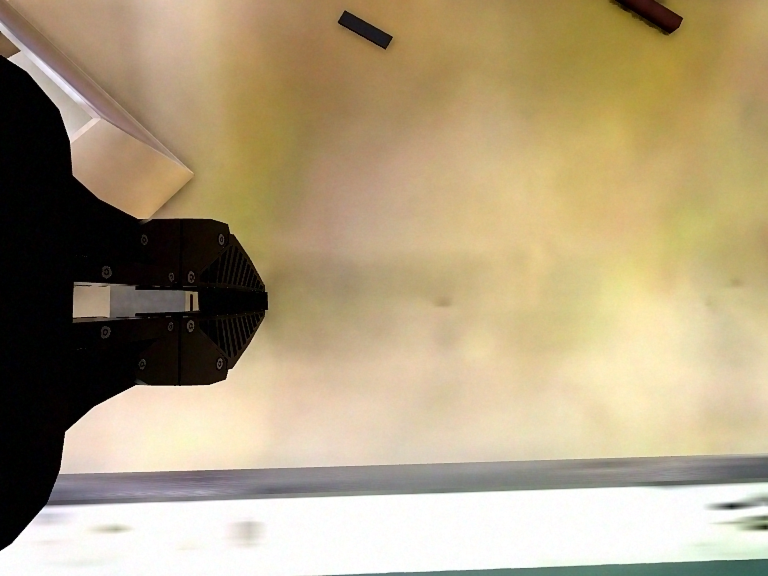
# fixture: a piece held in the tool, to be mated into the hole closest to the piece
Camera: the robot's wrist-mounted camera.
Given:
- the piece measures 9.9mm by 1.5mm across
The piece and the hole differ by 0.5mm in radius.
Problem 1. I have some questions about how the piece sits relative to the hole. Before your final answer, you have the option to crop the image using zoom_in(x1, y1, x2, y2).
zoom_in(150, 260, 250, 360)
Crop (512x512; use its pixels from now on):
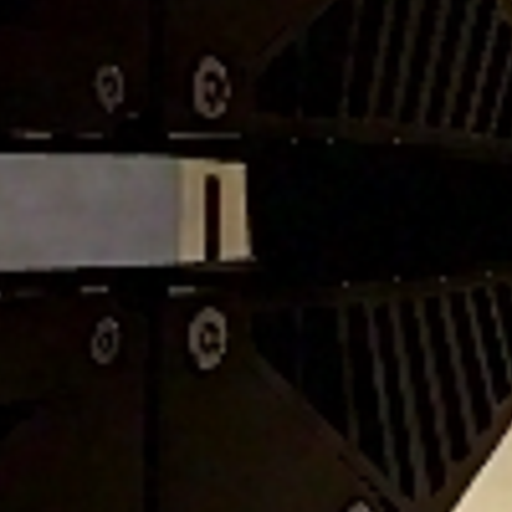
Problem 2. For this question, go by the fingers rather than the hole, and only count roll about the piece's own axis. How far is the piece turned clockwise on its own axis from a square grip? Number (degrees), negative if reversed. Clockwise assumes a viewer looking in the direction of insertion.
-9
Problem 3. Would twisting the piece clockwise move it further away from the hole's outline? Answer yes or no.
No
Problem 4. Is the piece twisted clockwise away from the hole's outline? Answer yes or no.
No
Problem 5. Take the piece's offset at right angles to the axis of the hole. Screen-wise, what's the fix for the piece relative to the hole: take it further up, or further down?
Take it further down on the screen.
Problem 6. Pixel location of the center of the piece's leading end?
(248, 209)
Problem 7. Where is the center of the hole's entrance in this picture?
(212, 234)
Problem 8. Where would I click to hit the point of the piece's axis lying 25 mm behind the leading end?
(481, 209)
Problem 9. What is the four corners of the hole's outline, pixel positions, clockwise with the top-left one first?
(206, 183), (218, 184), (217, 284), (205, 284)
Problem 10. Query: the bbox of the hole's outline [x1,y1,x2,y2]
[205, 183, 218, 284]
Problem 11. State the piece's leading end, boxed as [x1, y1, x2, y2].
[242, 163, 254, 256]
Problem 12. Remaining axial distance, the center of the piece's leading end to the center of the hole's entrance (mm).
5 mm
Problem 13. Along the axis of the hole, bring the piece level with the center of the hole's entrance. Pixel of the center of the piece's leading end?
(201, 210)
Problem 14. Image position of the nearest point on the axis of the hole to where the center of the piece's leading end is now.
(259, 233)
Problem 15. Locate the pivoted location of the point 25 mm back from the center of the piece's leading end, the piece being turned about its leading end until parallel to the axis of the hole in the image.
(483, 204)
